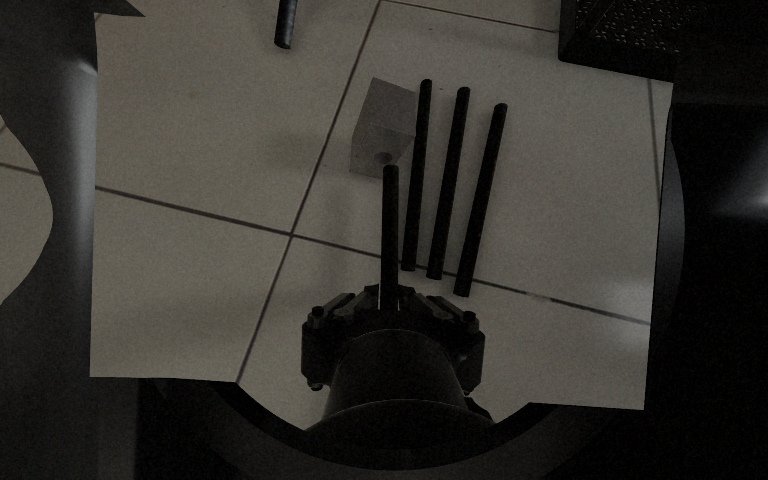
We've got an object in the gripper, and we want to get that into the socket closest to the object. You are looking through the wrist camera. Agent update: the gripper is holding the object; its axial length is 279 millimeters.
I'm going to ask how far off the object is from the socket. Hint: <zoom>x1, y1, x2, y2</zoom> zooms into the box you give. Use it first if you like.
<zoom>330, 110, 430, 210</zoom>
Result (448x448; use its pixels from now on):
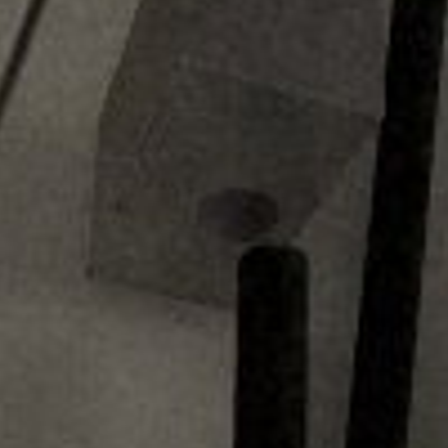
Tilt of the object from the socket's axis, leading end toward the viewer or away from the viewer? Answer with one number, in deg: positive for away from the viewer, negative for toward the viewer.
-1
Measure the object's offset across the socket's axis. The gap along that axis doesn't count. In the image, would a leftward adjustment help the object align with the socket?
Yes
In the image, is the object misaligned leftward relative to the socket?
No
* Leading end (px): (273, 264)
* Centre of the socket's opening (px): (238, 215)
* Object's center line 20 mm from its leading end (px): (272, 335)
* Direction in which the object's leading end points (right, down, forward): [0.02, -0.96, 0.27]
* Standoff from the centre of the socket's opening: 14.1 mm
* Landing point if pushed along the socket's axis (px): (274, 216)
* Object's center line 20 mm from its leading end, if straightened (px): (272, 334)
